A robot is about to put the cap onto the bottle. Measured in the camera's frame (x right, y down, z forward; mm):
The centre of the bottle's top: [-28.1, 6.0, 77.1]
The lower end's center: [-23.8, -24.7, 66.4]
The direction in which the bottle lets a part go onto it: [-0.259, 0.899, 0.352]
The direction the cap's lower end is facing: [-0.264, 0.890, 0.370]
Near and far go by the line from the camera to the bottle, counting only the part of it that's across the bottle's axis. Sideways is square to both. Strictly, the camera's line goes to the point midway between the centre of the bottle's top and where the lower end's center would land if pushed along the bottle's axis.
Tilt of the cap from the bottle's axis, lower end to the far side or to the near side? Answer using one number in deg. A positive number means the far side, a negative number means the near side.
1
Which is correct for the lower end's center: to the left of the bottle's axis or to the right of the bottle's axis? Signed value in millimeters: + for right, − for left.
-4
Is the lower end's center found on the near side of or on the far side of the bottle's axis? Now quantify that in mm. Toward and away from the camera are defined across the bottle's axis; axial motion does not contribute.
far side, 2 mm
